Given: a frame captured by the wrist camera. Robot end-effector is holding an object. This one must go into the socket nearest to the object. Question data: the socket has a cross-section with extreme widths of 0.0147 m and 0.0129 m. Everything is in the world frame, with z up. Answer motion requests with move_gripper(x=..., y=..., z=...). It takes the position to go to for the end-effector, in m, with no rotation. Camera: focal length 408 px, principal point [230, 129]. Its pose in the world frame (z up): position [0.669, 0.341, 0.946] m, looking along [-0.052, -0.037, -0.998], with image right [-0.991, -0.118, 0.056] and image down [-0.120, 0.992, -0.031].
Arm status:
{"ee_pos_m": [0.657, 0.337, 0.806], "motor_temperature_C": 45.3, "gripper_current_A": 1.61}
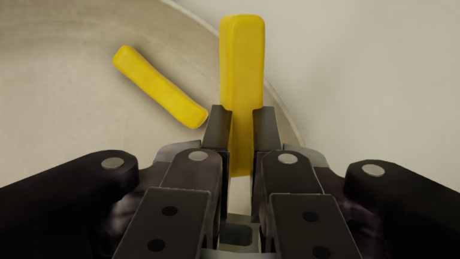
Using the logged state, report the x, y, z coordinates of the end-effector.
[0.657, 0.337, 0.806]
